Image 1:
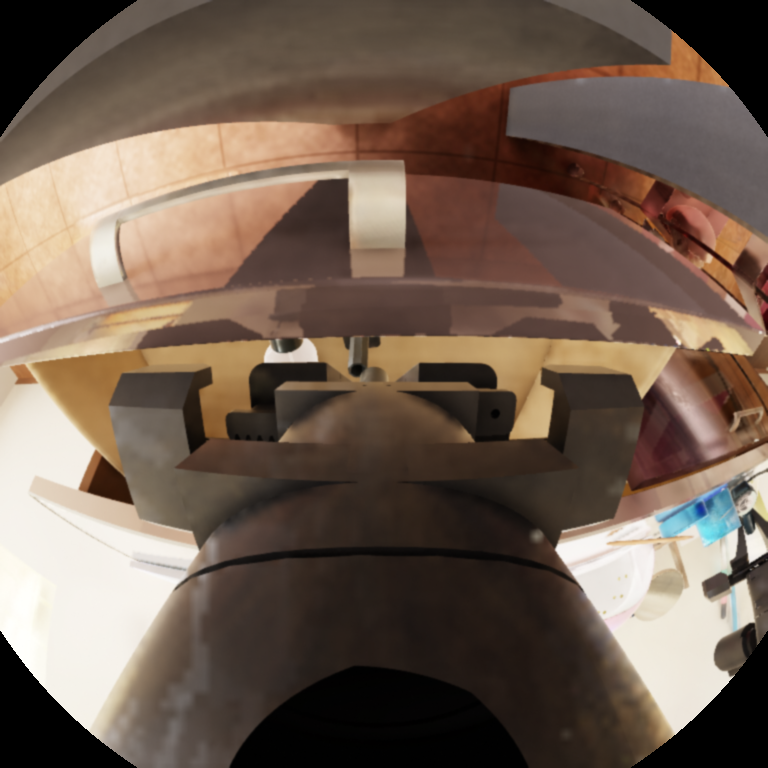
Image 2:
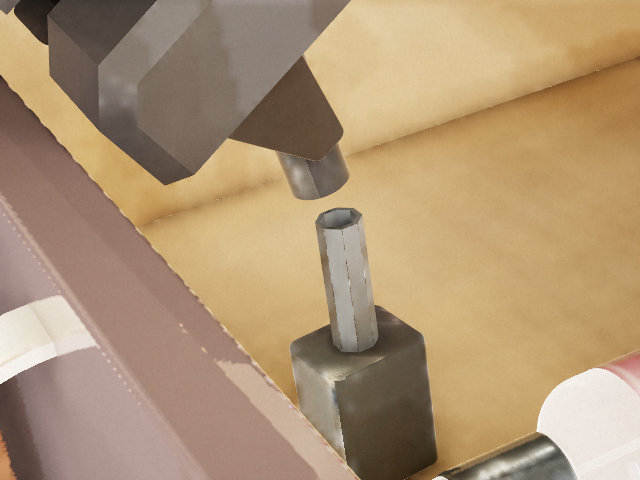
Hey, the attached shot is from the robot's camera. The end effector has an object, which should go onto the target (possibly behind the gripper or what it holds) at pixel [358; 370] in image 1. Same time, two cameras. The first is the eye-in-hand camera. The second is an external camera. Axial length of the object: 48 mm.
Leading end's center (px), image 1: [374, 378]
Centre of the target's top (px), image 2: [338, 218]
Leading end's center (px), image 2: [320, 181]
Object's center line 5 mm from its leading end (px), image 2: [314, 166]
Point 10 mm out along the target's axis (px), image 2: [334, 185]
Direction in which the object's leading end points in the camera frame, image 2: [0.31, 0.78, 0.55]
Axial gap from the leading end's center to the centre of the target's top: 7.2 mm
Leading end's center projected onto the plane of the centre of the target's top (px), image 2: [323, 204]
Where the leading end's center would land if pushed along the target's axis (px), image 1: [374, 370]
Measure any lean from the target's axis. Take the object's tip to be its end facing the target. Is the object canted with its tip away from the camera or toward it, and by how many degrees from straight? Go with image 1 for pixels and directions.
Tip away from the camera, 12°
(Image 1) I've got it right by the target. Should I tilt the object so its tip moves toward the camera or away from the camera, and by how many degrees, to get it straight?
Tip toward the camera, 12°
